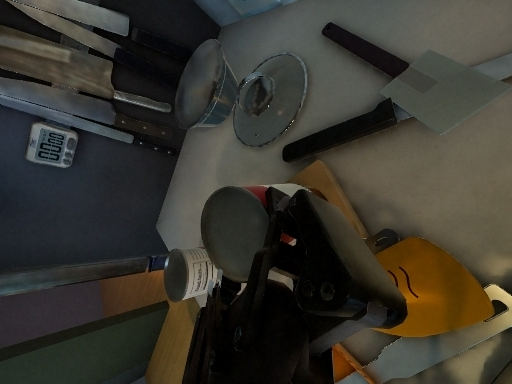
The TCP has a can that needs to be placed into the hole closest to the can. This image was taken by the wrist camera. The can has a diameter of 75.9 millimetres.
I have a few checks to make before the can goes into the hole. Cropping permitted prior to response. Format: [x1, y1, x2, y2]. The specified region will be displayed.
[220, 130, 390, 300]
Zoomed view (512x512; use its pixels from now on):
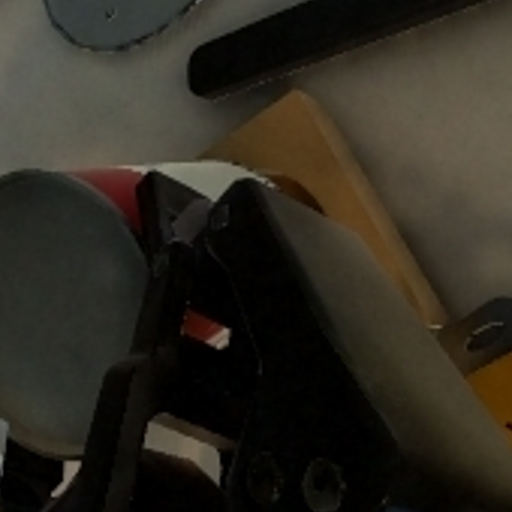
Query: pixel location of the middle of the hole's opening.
(246, 256)
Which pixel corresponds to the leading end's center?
(214, 248)
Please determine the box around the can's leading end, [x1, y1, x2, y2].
[138, 159, 305, 337]
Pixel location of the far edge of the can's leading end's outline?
(138, 244)
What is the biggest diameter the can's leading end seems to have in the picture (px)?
183
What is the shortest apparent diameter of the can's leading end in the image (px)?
163
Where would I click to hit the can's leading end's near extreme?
(305, 253)
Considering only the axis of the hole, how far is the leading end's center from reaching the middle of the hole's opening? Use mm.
Unclear at this size: probably 3 to 29 mm. A closer look would help.
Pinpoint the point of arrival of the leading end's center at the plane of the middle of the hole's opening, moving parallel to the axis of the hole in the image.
(231, 250)
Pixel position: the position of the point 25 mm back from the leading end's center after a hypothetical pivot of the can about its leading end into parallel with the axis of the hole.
(180, 245)
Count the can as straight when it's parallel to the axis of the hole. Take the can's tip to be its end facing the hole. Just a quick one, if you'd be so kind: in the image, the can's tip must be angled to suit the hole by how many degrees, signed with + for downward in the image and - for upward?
+11°
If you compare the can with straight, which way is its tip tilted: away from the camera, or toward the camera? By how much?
Away from the camera, 7 degrees
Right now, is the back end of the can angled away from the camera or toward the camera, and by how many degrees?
Toward the camera, 7 degrees
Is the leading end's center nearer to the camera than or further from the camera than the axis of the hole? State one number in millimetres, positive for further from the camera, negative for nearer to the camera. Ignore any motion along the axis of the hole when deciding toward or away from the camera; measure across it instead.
+7.7
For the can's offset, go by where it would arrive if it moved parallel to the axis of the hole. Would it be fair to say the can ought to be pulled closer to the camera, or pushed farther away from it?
pulled
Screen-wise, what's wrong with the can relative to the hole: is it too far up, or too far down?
It's too far up on the screen.
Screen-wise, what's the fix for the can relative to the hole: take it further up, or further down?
Take it further down on the screen.
